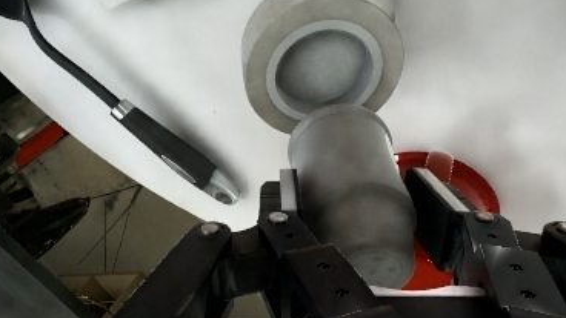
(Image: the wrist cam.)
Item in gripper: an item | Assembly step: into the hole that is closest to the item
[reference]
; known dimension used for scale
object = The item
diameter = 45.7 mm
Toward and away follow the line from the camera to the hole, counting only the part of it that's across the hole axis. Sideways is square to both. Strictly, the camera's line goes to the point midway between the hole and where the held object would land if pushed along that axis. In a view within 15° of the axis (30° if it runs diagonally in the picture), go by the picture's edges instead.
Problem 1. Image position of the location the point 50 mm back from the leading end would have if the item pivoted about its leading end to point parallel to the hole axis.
(371, 237)
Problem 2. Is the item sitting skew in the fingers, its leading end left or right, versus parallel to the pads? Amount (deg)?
right, 1°
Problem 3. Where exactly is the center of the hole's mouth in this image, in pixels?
(324, 75)
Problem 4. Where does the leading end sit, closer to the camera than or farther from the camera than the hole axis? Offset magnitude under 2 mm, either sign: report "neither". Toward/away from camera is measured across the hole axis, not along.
farther
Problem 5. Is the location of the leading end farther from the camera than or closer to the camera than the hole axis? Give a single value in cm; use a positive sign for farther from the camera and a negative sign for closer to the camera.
+1.89
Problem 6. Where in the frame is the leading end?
(338, 147)
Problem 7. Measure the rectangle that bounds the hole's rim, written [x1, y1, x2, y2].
[275, 29, 372, 115]
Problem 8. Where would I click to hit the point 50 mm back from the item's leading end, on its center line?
(358, 225)
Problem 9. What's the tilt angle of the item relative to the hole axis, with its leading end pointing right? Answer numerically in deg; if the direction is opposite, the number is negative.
+3
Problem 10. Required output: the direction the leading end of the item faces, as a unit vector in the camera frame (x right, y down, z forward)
[0.04, -0.55, 0.83]
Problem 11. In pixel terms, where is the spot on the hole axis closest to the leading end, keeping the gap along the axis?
(339, 112)
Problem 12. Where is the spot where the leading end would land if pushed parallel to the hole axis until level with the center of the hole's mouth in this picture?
(324, 109)
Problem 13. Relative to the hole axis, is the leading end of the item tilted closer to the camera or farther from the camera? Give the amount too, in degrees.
farther, 10°
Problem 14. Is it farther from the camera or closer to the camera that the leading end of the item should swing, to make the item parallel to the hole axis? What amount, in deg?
closer, 10°
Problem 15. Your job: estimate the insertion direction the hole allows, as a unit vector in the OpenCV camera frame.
[-0.08, -0.65, 0.76]
